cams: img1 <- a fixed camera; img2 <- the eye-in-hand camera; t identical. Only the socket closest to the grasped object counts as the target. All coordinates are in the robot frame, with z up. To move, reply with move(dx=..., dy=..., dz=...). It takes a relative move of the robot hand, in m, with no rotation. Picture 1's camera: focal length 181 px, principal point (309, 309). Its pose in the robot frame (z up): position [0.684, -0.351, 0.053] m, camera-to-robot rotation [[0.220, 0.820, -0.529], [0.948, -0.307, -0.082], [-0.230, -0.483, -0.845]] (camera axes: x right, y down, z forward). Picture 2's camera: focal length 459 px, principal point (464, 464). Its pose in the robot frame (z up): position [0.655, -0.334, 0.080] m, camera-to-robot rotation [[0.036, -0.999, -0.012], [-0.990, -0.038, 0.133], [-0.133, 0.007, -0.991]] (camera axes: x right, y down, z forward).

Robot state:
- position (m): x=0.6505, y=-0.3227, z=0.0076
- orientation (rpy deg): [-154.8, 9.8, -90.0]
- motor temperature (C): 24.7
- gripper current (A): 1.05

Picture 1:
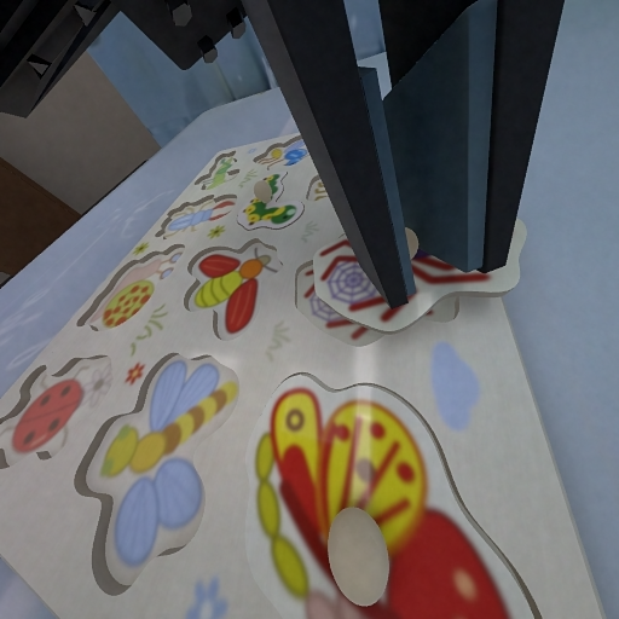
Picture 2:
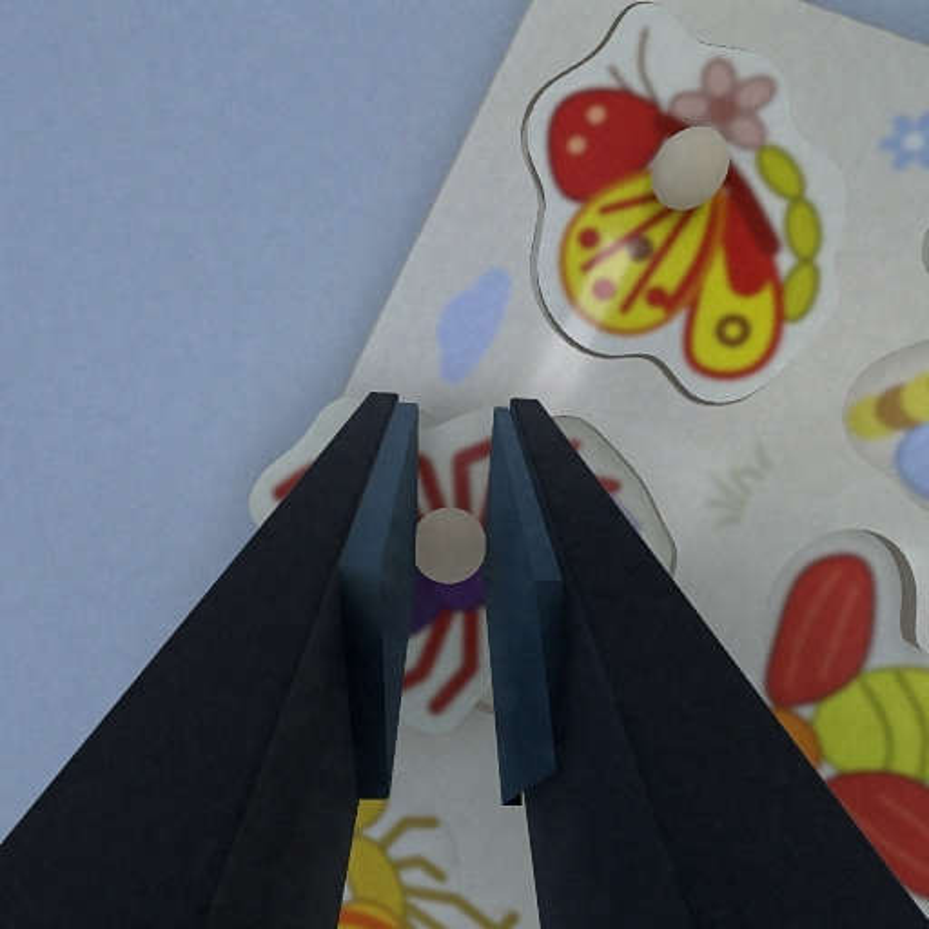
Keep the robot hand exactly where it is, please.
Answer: move(dx=0.0000, dy=0.0000, dz=0.0000)
